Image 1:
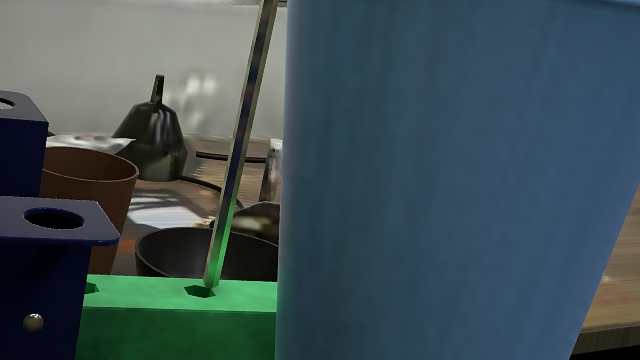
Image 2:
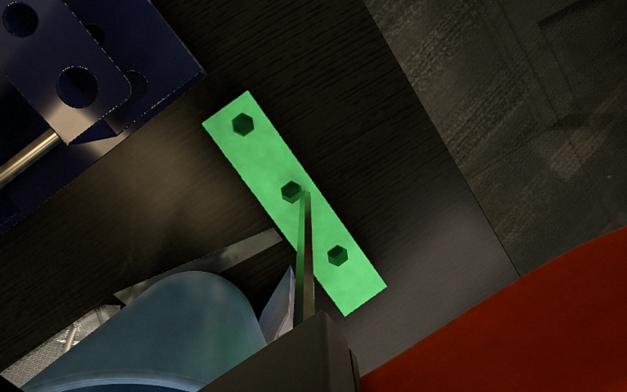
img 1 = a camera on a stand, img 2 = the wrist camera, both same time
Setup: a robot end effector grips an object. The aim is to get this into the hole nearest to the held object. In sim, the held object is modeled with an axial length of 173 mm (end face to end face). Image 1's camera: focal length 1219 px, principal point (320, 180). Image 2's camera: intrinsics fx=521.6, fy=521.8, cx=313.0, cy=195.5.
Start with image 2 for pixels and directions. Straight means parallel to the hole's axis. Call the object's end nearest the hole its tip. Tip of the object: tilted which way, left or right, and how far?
3.6° to the right

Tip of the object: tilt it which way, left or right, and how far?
3.6° to the left

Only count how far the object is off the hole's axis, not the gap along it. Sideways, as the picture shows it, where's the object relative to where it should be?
Too far right

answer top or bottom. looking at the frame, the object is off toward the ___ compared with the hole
bottom

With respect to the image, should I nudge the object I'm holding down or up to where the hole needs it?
up

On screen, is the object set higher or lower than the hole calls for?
lower
